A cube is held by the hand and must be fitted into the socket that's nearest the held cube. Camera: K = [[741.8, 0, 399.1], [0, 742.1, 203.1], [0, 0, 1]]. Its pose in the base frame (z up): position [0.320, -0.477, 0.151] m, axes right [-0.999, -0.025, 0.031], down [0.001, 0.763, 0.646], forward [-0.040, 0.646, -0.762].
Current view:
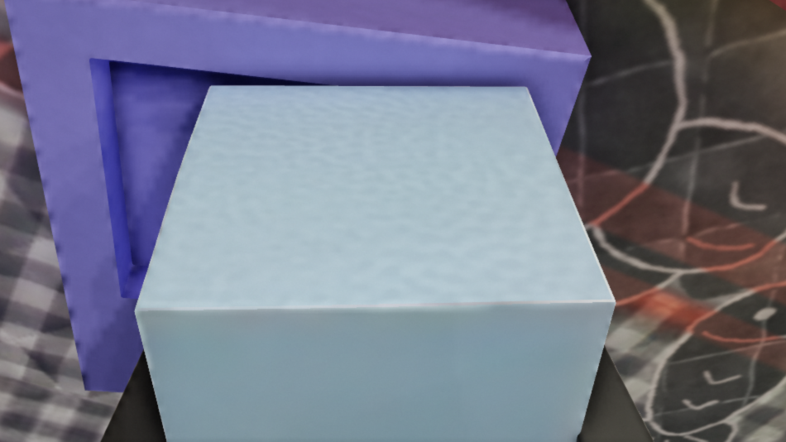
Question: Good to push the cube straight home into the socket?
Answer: No. Tilt the cube's rear end 4.6 degrees further from the camera, pivoting on its leading end. Roll it 6.6 degrees clockwise, as seen from its rear end. Move the cube 23.1 mm to the left and 3.9 mm further from the camera. Then push it straight in.

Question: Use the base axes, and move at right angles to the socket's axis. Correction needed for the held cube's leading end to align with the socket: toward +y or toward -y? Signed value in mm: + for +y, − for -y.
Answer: +1.3

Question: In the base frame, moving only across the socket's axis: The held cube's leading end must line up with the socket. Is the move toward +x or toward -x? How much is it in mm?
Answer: +x, 23.4 mm

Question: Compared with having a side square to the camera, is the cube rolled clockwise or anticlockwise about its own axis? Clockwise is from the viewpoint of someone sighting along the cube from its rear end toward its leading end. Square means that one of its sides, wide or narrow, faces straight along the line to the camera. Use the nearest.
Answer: Clockwise

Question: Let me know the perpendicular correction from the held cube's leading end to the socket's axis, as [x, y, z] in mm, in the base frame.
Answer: [23.4, 1.3, 0.0]

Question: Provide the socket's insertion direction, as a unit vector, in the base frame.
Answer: [0.00, 0.00, -1.00]

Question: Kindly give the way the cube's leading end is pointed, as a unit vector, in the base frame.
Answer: [0.02, 0.08, -1.00]

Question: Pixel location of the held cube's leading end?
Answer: (369, 215)

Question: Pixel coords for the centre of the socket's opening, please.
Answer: (260, 207)

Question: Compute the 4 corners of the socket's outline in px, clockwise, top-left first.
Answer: (88, 57), (431, 95), (386, 317), (121, 297)

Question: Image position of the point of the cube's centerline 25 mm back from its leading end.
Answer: (372, 297)

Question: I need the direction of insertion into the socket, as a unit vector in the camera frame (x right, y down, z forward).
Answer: [-0.03, -0.65, 0.76]

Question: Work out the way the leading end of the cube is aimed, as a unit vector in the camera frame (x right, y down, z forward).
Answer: [-0.05, -0.58, 0.81]

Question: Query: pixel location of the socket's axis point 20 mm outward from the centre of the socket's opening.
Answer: (248, 274)

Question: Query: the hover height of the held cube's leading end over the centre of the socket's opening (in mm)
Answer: 4.1 mm

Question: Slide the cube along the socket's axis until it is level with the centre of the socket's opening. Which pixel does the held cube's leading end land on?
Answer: (369, 202)

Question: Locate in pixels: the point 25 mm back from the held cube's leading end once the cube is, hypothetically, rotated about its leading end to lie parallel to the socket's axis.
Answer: (369, 304)
